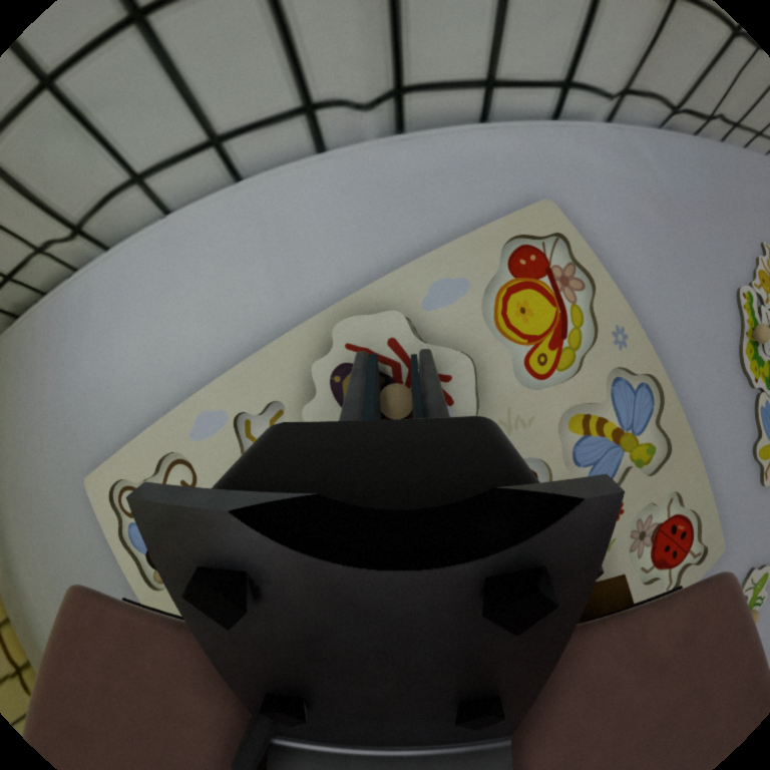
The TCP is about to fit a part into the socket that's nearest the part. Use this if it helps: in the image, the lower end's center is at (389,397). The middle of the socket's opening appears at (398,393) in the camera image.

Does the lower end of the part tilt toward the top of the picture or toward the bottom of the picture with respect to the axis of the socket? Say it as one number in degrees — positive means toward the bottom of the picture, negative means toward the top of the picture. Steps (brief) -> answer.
Lower end at (389,397)
10 mm back along its center line: (388,399)
If it were straight, that would be at (387,395)
The difference has a component of 4.0 px toward the bottom of the picture
At about 2.9 px/mm, that's 4.0 / 2.9 = 1.4 mm
Its rear end leans asin(1.4 / 10) = 8° that way, so its lower end points toward the top of the picture
So: -8

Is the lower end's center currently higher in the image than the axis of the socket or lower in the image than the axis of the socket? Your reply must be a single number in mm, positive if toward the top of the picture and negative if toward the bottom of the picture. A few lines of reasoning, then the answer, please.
Lower end at (389,397), socket at (398,393)
Gap along the axis ≈ 7.7 mm
Pushed straight in, it lands at (390,398)
Its miss has a component of 4.9 px toward the bottom of the picture
Scale that way ≈ 2.53 px/mm
Offset = 4.9 / 2.53 = 1.9 mm
So: -1.9
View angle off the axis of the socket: 5°
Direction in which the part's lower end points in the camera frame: [0.04, -0.03, 1.00]
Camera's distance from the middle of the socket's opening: 13.7 cm
